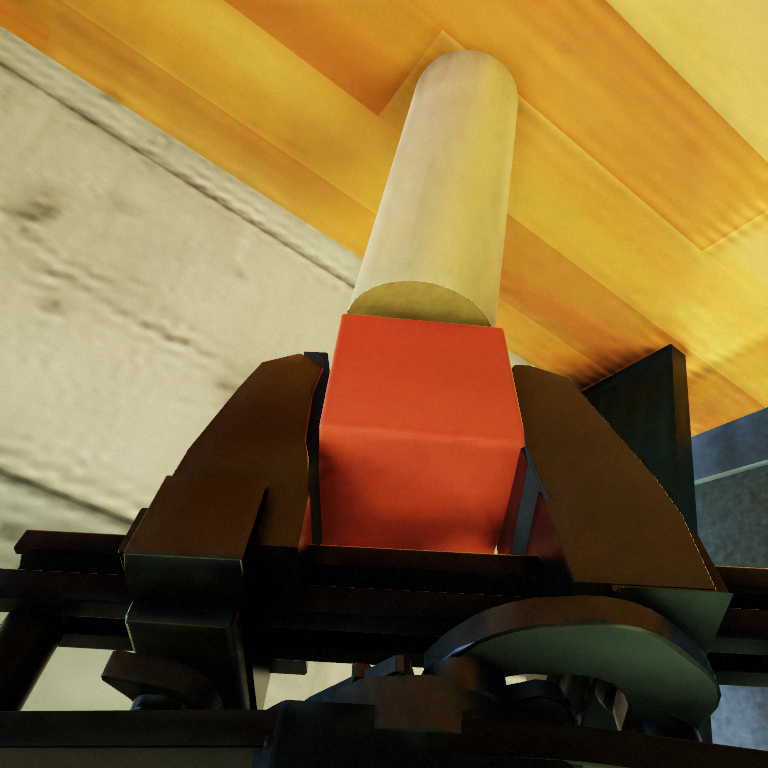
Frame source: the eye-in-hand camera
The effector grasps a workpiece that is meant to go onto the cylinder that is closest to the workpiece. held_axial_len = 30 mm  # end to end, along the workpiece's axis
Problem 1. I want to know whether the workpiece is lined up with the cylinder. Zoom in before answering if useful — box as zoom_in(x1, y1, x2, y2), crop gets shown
zoom_in(220, 240, 590, 610)
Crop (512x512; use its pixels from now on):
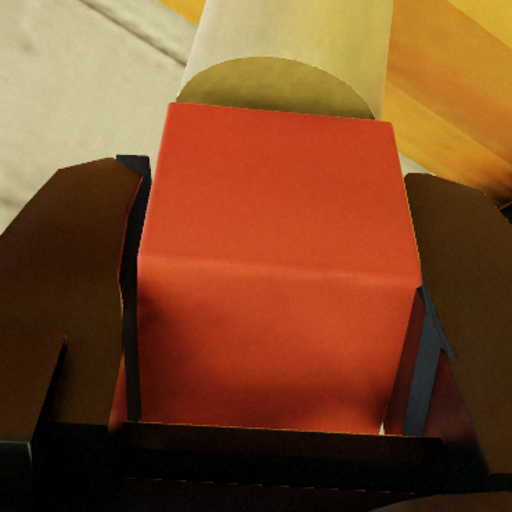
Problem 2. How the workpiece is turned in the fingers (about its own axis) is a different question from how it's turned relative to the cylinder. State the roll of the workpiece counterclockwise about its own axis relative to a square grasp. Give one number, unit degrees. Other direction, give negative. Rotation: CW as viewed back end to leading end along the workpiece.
-3
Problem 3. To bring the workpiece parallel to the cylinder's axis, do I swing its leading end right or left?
right
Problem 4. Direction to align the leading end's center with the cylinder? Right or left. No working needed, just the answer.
left
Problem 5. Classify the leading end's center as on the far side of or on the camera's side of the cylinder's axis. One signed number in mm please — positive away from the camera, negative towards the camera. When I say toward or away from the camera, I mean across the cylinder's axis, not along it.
5.0
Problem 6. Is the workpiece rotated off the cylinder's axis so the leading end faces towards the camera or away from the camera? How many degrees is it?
17° away
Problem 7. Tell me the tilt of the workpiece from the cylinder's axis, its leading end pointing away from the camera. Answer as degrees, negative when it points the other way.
17
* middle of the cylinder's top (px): [274, 133]
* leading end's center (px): [268, 200]
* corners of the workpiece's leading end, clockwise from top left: [168, 98], [393, 119], [354, 286], [161, 269]
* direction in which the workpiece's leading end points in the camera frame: [0.05, -0.60, 0.80]
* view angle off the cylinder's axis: 49°
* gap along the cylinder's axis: 8.0 mm
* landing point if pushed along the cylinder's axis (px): [277, 156]
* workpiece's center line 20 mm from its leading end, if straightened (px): [244, 325]
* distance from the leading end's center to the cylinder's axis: 5.1 mm
